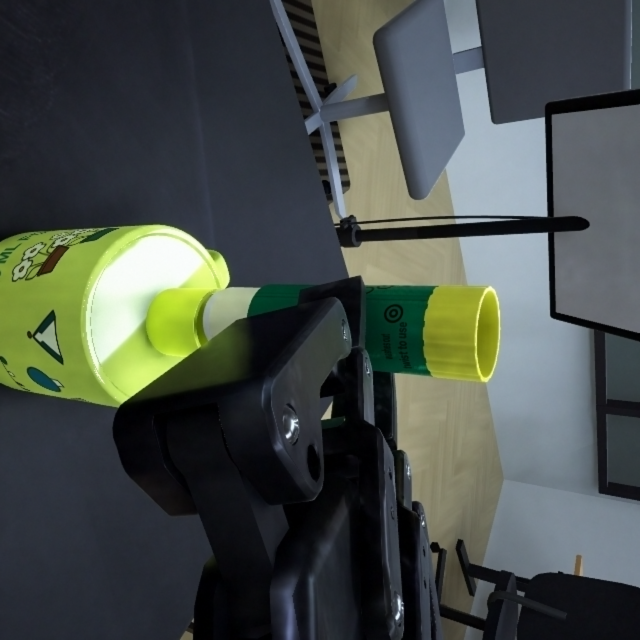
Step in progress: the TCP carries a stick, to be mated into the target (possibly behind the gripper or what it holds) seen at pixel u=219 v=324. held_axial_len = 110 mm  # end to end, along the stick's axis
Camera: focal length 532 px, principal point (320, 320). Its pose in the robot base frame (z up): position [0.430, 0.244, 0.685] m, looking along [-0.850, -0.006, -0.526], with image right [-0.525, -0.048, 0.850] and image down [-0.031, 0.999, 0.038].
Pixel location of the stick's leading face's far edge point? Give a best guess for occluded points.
(241, 320)
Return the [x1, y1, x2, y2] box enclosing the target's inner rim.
[196, 292, 240, 357]
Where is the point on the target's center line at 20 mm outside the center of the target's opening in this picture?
(256, 326)
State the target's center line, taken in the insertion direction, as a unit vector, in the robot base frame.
[0.00, 0.00, -1.00]
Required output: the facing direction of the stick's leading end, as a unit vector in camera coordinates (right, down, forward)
[-0.85, -0.04, 0.52]
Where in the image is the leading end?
(222, 319)
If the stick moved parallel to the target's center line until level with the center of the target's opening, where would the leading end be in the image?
(217, 319)
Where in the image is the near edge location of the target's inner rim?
(196, 323)
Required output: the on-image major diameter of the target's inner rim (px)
65
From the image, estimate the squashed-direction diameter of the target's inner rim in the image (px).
45
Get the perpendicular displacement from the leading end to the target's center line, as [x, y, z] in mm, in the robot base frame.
[-1.6, 2.2, 0.0]
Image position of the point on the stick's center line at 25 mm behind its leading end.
(270, 322)
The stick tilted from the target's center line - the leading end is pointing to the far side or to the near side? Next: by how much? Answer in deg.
0°
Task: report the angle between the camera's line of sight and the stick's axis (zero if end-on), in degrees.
48
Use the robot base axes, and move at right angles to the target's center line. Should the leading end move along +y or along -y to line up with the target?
+y
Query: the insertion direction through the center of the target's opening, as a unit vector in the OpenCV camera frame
[-0.85, -0.04, 0.53]
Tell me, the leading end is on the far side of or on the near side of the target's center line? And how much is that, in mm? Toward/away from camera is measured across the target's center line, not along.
1.6 mm to the near side
